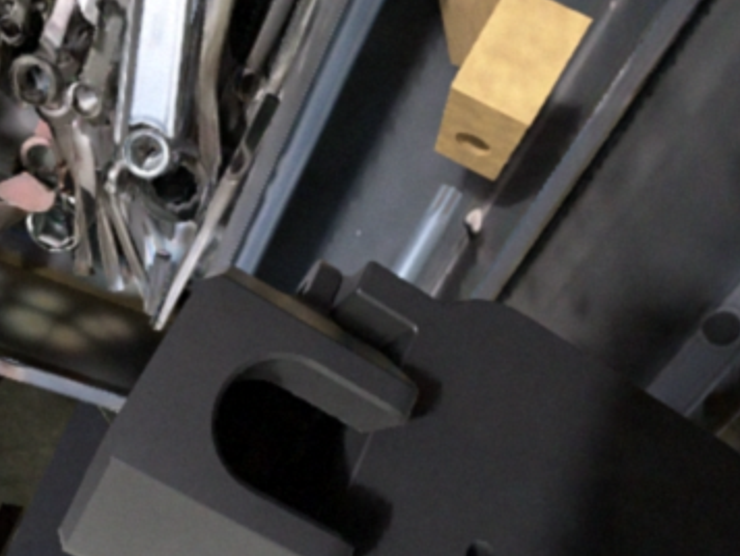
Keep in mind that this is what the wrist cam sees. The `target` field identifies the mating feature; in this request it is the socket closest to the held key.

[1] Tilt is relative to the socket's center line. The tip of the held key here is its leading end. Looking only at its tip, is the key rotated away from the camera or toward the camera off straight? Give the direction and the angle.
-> Away from the camera, 5°
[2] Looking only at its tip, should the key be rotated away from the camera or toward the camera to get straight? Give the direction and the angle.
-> Toward the camera, 5°
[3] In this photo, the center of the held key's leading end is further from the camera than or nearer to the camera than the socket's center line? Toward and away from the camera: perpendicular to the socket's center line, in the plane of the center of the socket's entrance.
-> further
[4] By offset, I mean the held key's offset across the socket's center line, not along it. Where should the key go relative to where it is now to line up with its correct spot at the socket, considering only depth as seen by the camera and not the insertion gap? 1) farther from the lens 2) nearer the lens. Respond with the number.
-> 2
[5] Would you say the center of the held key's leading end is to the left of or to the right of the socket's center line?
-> right
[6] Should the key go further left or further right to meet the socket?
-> left
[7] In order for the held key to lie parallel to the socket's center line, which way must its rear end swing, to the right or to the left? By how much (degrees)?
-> 0°
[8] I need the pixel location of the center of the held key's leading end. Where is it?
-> [452, 190]
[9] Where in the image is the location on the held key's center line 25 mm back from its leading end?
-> [411, 261]
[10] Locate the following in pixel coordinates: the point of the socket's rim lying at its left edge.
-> [455, 135]
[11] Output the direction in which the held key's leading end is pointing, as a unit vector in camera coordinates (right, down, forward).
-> [0.51, -0.86, 0.04]
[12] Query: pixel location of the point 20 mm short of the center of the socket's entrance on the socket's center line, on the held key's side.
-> [438, 203]
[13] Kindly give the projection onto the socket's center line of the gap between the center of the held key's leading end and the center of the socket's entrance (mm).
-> 14 mm
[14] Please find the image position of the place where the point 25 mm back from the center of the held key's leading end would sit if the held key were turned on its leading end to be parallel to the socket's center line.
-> [410, 262]
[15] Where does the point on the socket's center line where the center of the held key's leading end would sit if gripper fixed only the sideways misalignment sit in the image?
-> [449, 185]
